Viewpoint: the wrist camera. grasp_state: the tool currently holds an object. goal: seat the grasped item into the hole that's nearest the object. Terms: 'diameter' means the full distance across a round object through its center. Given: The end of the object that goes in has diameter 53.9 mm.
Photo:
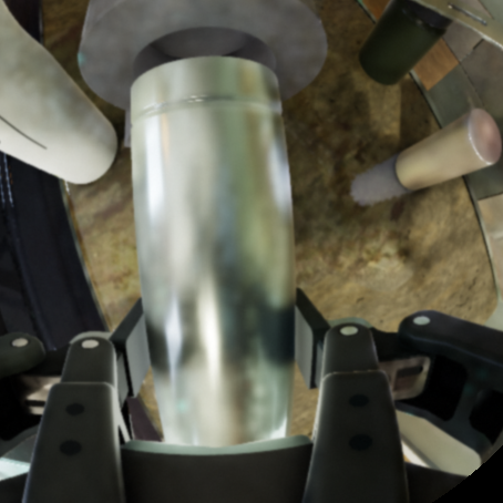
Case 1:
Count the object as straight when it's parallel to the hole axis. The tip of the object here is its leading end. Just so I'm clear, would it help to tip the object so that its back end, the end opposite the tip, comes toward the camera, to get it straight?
Yes
